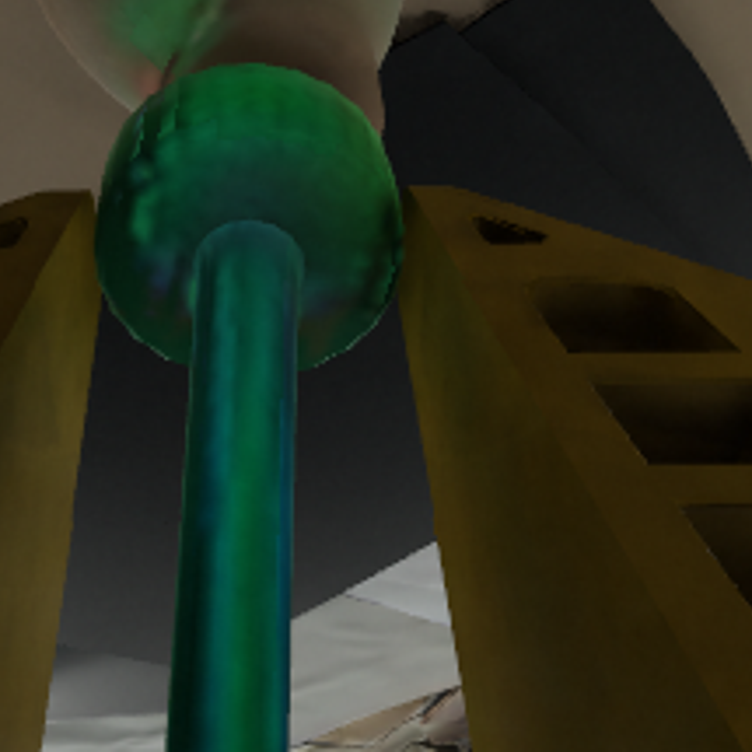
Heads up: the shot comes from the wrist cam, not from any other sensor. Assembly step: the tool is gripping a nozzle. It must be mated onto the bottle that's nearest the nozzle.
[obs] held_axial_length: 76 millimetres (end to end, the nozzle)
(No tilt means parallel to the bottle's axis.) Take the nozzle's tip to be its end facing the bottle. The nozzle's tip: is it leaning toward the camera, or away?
away
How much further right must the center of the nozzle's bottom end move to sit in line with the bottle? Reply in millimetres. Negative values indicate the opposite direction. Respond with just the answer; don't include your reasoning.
+5.7
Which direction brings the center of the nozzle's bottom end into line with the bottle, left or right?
Right
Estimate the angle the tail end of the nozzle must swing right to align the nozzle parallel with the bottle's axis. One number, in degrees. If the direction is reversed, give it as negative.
+7
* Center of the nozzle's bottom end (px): [247, 188]
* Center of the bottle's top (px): [286, 141]
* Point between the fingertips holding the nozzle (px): [248, 231]
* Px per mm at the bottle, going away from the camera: 5.6
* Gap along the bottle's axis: 6.1 mm
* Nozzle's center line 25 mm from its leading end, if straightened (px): [302, 413]
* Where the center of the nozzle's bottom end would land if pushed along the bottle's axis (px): [237, 147]
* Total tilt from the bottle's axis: 20 deg
